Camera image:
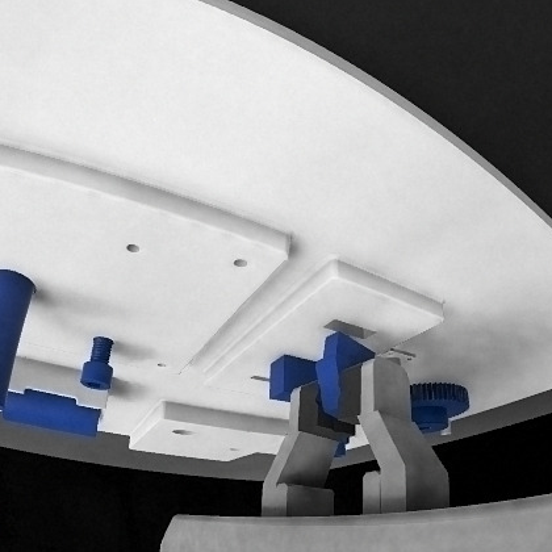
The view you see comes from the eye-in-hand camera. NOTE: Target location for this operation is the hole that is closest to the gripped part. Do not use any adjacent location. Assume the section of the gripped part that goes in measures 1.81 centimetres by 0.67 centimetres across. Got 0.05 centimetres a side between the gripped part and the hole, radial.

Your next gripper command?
Tilt the gripped part's back end 7° to the right and 8° further from the camera, pivoting on its leading end. Twist it 7° anticlockwise, as seen from its back end. Move the gripped part 4 mm further from the camera. Then guide it straight in.

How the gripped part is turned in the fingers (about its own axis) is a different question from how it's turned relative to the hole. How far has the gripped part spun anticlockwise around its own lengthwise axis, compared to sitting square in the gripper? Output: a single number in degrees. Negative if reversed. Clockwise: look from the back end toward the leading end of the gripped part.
2

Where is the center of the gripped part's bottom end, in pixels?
(351,345)

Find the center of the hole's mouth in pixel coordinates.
(350,330)

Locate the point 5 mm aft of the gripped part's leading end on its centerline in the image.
(349,357)

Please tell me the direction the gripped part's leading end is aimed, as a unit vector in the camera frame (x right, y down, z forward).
[0.10, -0.86, 0.49]

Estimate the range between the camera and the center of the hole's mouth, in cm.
15.1 cm

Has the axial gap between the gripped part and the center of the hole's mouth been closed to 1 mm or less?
No

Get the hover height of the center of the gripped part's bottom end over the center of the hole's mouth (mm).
8

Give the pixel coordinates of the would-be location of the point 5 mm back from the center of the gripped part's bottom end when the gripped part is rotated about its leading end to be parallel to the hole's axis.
(351,358)

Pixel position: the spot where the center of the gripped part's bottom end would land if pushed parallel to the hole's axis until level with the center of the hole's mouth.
(350,325)
